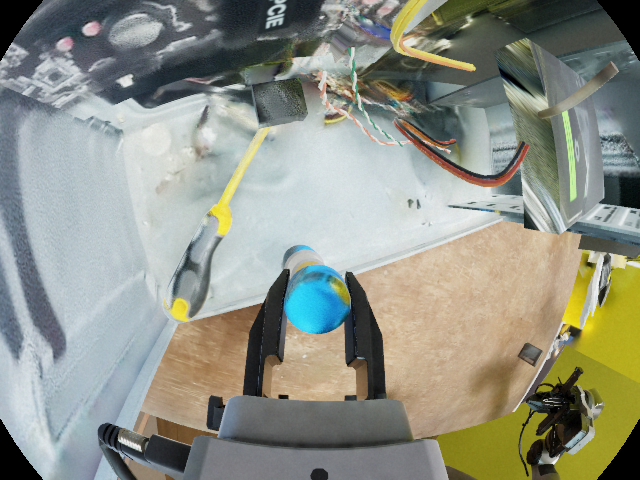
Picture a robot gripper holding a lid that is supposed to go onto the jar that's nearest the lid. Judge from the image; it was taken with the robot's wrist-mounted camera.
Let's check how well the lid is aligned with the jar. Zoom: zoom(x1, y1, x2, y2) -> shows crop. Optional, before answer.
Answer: zoom(260, 230, 360, 330)
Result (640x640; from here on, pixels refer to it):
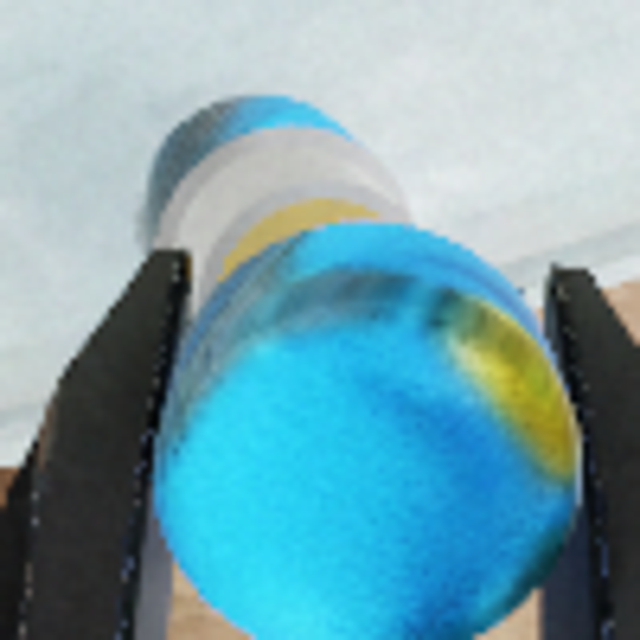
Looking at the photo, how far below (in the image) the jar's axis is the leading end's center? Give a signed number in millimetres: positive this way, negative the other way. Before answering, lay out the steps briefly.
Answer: Leading end at [364, 402], jar at [319, 300]
Gap along the axis ≈ 36.2 mm
Pushed straight on, it lands at [280, 279]
Its miss has a component of 24.1 px toward the top of the picture
Scale that way ≈ 8.79 px/mm
Offset = 24.1 / 8.79 = 2.7 mm
Final answer: -2.7
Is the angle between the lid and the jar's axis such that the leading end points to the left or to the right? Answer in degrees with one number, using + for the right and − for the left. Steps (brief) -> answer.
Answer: Leading end at [364, 402]
10 mm back along its center line: [366, 448]
If it were straight, that would be at [395, 447]
The difference has a component of 28.2 px to the left
At about 12.04 px/mm, that's 28.2 / 12.04 = 2.3 mm
Its rear end leans asin(2.3 / 10) = 13° that way, so its leading end points to the right
Final answer: 13
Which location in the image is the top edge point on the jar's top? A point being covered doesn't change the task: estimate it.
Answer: [318, 179]
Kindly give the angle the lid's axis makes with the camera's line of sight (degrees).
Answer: 22
